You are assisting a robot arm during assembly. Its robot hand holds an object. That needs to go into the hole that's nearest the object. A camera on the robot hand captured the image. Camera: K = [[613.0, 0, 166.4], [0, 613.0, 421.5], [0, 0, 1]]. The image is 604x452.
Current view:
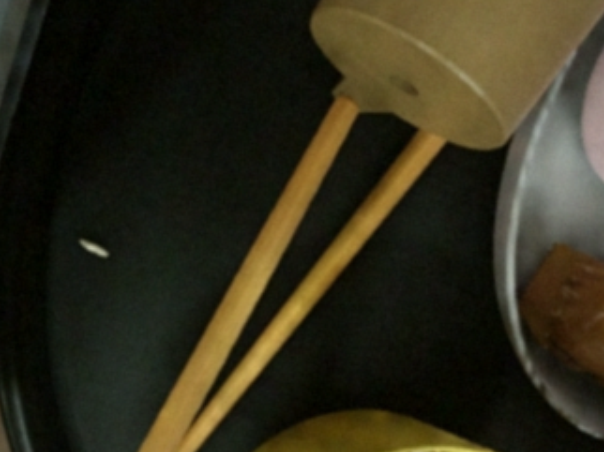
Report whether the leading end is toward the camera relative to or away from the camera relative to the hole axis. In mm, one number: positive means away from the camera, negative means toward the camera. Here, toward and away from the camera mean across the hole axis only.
+5

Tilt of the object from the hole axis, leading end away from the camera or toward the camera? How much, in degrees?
14 degrees away

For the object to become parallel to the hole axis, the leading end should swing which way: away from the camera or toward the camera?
Toward
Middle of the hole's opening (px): (403, 85)
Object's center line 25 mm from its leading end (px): (290, 207)
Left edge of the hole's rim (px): (388, 75)
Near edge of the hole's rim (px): (407, 80)
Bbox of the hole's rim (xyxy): [388, 74, 419, 96]
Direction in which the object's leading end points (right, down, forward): [0.48, -0.87, -0.10]
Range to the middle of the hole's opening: 14.9 cm
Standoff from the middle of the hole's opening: 7 mm
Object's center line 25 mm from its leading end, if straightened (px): (280, 207)
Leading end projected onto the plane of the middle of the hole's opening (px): (369, 71)
